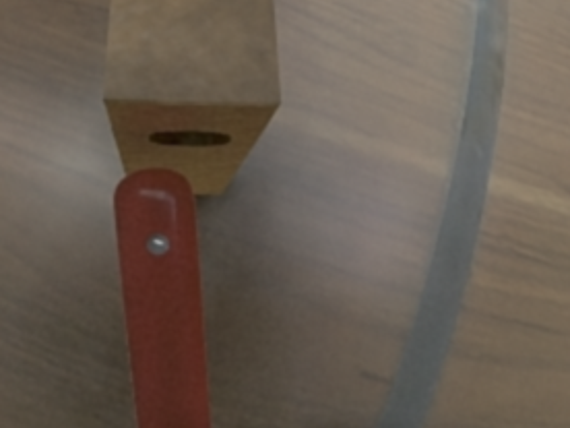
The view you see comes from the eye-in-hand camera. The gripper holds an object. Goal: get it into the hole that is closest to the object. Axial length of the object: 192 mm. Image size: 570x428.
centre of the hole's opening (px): [189, 138]
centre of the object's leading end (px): [151, 168]
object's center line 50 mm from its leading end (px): [170, 399]
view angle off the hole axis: 74°
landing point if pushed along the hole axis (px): [152, 139]
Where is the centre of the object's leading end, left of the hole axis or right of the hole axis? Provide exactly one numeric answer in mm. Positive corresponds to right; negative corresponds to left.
-8.1
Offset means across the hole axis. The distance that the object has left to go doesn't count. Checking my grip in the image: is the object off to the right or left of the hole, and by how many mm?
Left, 8.1 mm
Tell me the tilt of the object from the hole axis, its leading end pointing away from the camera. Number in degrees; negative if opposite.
-1
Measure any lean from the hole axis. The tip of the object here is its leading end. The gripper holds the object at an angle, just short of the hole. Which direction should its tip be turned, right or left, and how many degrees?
Right, 6 degrees
